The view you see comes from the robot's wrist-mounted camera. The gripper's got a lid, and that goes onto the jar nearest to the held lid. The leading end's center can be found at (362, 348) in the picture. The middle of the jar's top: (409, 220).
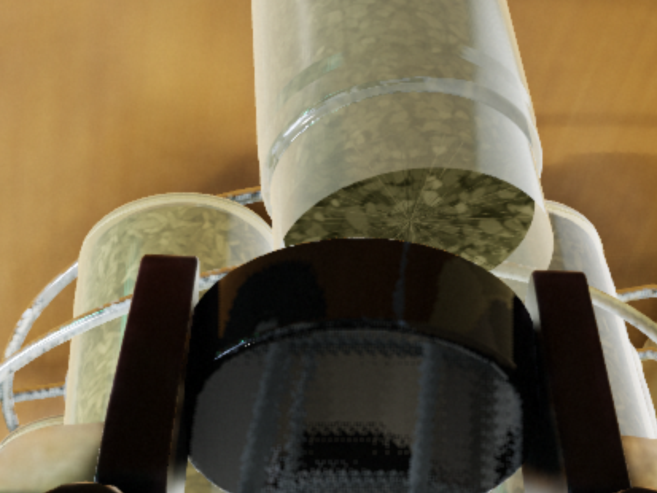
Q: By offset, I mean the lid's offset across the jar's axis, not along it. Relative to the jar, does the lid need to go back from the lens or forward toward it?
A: Back from the lens, 3.7 mm.
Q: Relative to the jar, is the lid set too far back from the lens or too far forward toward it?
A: Too far forward toward the lens, 3.7 mm.
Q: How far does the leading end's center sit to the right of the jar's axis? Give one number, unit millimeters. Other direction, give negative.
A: -8.6
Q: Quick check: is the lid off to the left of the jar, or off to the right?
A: It's off to the left.
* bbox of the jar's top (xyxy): [282, 133, 533, 298]
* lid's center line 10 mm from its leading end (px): (360, 415)
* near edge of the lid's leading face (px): (345, 236)
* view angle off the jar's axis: 50 degrees
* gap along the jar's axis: 23.4 mm
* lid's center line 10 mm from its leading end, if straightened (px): (369, 415)
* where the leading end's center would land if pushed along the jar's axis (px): (348, 212)
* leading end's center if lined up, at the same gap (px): (429, 355)
